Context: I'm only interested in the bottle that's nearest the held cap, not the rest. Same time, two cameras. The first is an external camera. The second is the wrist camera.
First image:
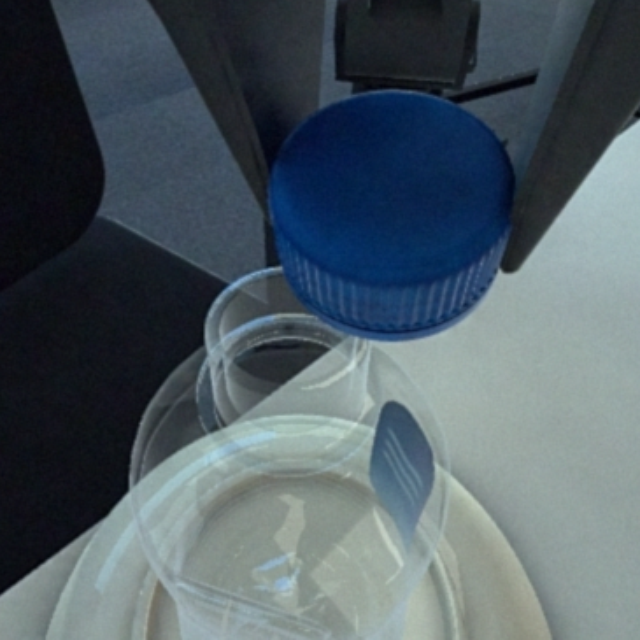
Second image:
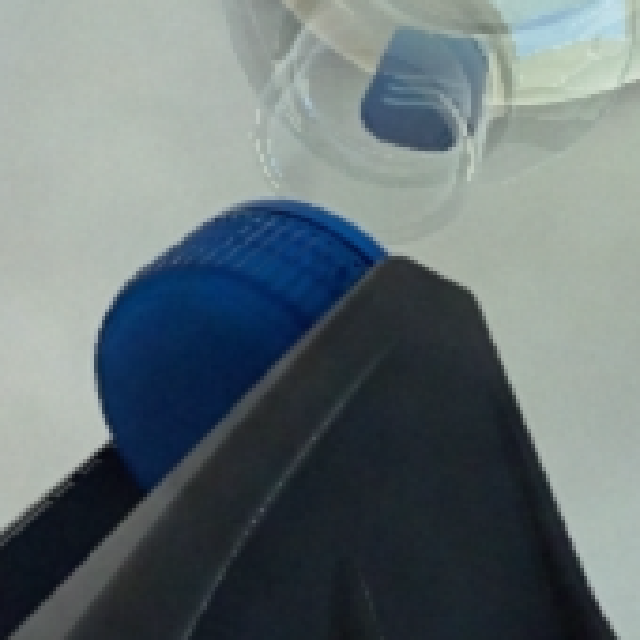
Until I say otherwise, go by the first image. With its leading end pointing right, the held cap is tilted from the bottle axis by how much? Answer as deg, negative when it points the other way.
5
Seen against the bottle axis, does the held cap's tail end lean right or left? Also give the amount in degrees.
5° left
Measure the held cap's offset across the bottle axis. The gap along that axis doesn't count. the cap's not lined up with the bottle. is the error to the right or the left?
to the right
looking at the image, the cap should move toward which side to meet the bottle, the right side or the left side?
the left side
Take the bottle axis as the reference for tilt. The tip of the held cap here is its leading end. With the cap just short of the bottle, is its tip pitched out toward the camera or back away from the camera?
Back away from the camera
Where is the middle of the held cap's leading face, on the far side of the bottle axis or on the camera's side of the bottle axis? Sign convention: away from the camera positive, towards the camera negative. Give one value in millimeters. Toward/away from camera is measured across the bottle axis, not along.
4.8
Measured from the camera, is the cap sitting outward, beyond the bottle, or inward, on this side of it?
Outward
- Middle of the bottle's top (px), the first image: (288, 323)
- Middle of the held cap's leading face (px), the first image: (386, 241)
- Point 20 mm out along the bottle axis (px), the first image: (287, 226)
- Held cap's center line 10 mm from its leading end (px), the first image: (388, 200)
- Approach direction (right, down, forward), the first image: [0.00, 0.78, 0.63]
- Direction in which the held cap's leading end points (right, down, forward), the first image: [0.10, 0.58, 0.81]
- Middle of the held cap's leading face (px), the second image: (301, 335)
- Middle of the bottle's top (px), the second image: (359, 154)
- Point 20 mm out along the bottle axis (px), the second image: (310, 272)
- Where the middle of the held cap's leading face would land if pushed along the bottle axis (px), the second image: (335, 248)
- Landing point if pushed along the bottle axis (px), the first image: (377, 307)
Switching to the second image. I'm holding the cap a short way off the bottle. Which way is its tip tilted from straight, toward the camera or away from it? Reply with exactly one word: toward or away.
away
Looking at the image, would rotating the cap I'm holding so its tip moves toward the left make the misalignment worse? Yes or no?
No
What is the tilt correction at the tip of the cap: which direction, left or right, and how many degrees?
Left, 15°
